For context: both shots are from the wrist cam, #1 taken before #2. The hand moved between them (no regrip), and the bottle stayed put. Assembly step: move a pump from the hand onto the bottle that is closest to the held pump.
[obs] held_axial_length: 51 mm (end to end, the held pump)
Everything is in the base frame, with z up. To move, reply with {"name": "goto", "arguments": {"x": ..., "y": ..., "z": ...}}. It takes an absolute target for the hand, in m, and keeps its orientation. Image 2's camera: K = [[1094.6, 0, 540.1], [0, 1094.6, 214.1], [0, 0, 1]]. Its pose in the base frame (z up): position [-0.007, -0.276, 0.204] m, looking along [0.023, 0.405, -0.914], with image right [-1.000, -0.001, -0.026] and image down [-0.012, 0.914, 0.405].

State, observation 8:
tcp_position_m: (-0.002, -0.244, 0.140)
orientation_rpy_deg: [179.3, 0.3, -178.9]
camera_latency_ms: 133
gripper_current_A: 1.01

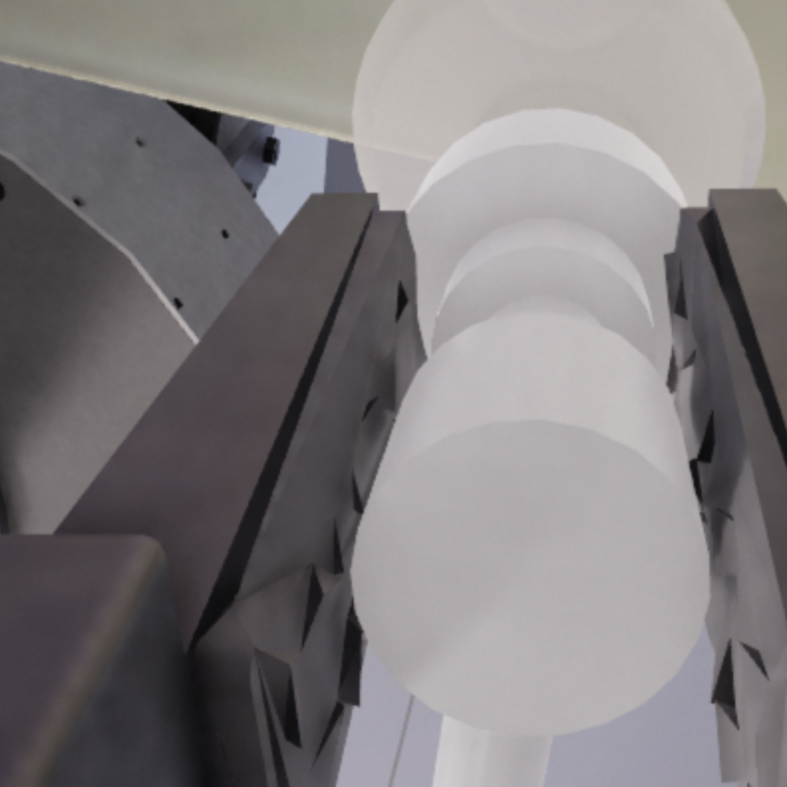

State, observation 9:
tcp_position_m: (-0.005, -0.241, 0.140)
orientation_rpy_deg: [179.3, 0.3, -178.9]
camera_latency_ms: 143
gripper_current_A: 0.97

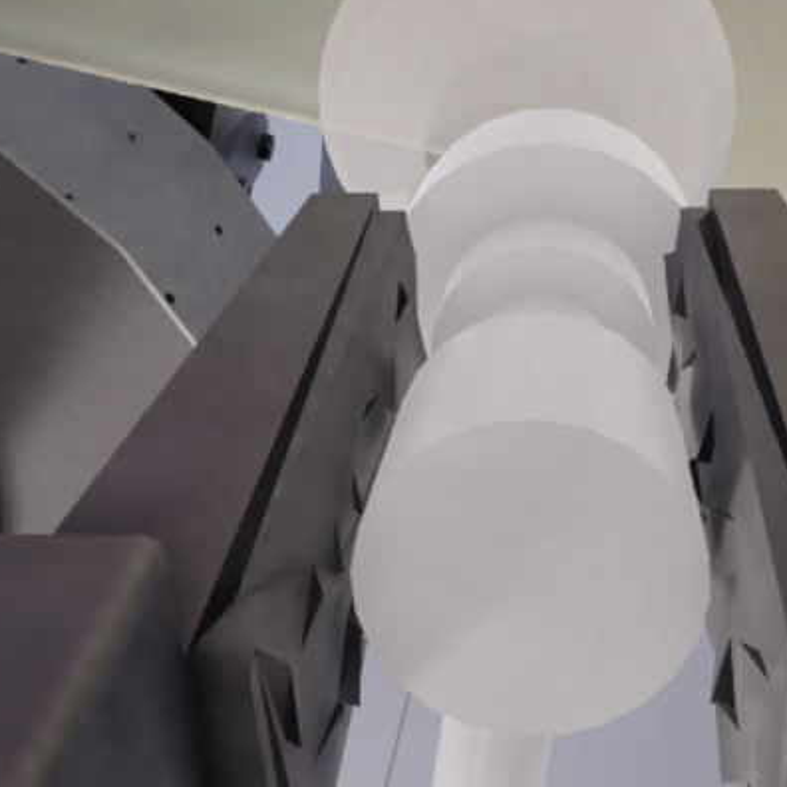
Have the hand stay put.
{"name": "goto", "arguments": {"x": -0.005, "y": -0.241, "z": 0.140}}
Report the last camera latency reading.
143 ms
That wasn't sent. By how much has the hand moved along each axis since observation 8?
(-0.003, 0.003, 0.000)
